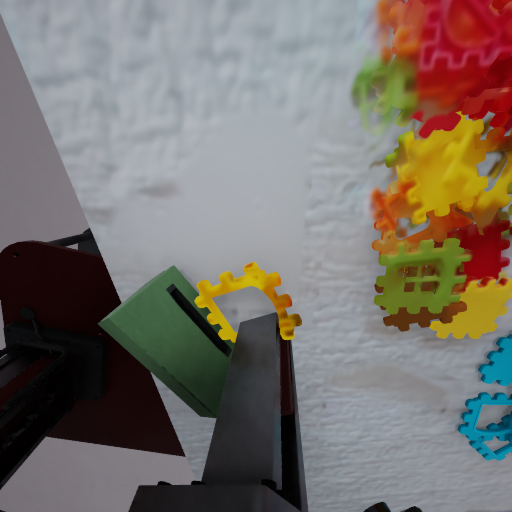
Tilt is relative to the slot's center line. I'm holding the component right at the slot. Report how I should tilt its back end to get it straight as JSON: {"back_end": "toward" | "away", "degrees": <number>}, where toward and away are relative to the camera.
{"back_end": "toward", "degrees": 12}
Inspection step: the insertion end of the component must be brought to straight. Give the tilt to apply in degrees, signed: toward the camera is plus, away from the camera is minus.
-12°
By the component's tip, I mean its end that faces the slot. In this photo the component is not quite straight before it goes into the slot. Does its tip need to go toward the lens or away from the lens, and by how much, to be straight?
Away from the lens, 12°
